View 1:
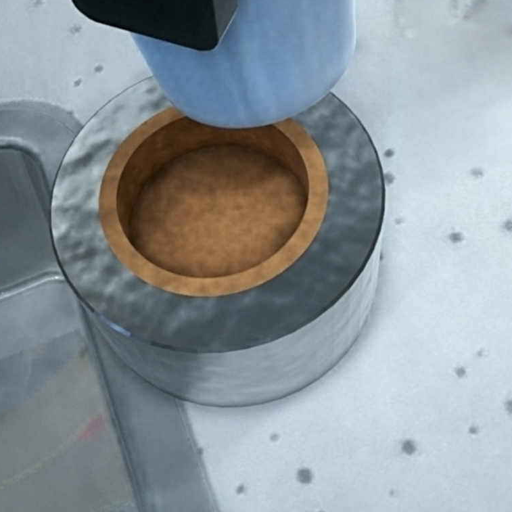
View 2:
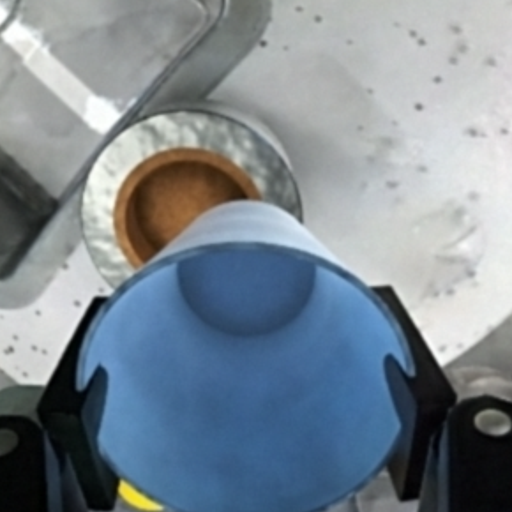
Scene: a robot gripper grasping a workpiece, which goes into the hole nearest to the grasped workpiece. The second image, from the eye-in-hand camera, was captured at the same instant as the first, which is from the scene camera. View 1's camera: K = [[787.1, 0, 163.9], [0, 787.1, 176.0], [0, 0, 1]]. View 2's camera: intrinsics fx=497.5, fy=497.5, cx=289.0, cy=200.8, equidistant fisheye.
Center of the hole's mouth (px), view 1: [210, 189]
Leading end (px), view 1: [254, 52]
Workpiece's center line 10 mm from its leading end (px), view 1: [243, 14]
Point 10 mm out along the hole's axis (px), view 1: [204, 163]
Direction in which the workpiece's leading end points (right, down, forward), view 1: [0.29, 0.57, 0.77]
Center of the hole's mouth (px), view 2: [188, 224]
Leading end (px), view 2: [246, 270]
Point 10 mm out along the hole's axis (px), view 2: [184, 236]
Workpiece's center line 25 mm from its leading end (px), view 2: [246, 304]
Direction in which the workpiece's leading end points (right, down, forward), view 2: [-0.08, -0.16, 0.98]
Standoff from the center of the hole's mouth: 2.5 cm
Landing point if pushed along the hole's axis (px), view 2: [247, 236]
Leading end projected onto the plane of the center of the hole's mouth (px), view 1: [264, 128]
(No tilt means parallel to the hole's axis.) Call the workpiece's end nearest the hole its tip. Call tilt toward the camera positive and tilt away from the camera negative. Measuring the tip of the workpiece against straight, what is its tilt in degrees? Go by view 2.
-8°
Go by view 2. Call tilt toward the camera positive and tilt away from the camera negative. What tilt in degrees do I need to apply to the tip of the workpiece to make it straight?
+8°
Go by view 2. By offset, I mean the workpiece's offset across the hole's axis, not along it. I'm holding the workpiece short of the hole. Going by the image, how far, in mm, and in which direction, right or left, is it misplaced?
19 mm, right
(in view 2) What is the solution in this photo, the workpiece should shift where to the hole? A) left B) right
A
